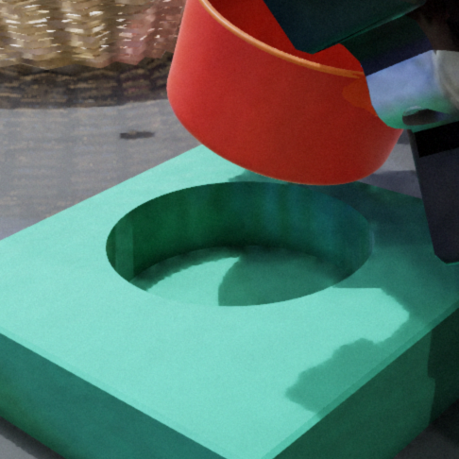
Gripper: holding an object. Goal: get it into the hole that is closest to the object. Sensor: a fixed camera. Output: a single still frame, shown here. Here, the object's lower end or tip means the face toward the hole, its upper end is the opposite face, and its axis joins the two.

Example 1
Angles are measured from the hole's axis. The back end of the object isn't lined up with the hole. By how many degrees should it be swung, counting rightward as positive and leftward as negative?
-19°

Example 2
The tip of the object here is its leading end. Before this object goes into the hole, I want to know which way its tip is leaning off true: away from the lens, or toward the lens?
Away from the lens

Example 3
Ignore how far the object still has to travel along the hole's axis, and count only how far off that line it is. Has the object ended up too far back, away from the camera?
Yes

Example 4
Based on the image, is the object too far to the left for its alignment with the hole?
No
